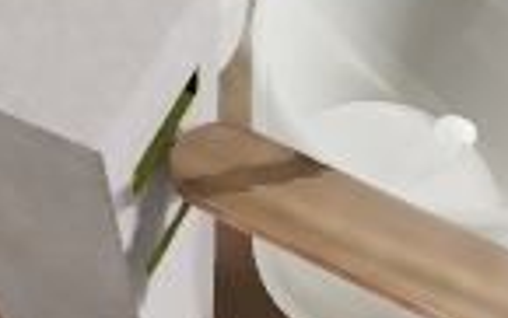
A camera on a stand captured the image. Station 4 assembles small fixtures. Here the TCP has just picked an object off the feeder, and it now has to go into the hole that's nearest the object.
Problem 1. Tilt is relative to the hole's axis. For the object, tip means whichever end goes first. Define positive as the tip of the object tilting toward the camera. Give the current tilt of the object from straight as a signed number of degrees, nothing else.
-5
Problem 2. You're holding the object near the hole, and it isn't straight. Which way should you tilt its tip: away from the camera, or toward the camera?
toward
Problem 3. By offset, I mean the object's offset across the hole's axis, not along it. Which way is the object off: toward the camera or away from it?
Away from the camera, 2.3 mm.
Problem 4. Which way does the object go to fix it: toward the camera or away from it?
Toward the camera, 2.3 mm.
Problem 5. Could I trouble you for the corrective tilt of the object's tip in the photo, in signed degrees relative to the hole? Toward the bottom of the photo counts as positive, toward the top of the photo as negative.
+3°
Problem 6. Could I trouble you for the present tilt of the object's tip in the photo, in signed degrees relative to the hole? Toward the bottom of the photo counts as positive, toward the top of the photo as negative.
-3°
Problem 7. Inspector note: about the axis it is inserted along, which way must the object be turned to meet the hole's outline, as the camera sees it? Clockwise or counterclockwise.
counterclockwise
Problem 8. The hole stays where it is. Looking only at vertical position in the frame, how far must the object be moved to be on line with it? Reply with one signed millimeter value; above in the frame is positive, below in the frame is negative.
+1.1 mm
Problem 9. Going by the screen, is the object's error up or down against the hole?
The error is down on the screen.
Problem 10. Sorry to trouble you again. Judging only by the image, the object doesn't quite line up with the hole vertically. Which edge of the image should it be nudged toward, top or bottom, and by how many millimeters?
Top, 1.1 mm
